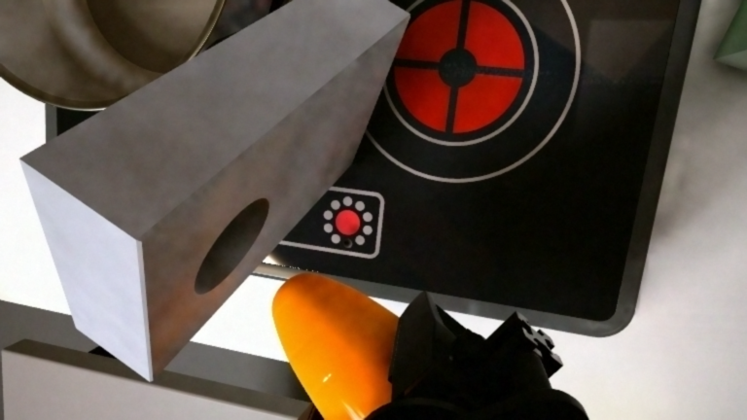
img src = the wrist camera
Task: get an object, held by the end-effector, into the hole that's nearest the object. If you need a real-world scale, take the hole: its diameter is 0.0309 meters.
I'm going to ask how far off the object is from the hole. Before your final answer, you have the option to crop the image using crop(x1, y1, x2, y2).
crop(110, 100, 430, 420)
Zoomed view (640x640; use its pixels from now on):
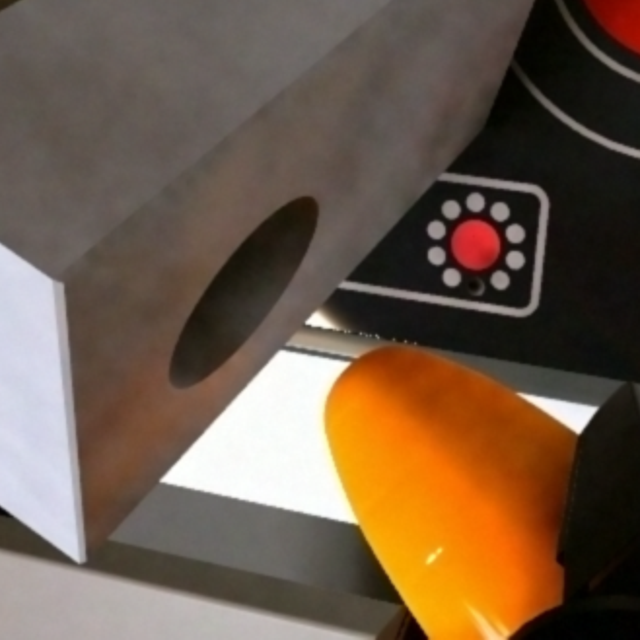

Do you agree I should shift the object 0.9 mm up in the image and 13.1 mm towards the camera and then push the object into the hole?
No. Tilt the object's back end 11.0 degrees up in the image, pivoting on its leading end. Then make that move, and slide it straight in.
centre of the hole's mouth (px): (248, 292)
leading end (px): (347, 367)
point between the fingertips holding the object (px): (560, 542)
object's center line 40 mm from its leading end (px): (543, 568)
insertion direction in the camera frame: [-0.83, -0.54, 0.10]
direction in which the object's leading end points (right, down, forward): [-0.71, -0.69, 0.13]
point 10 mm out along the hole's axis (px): (308, 333)
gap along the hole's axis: 14.9 mm
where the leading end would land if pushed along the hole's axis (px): (265, 311)
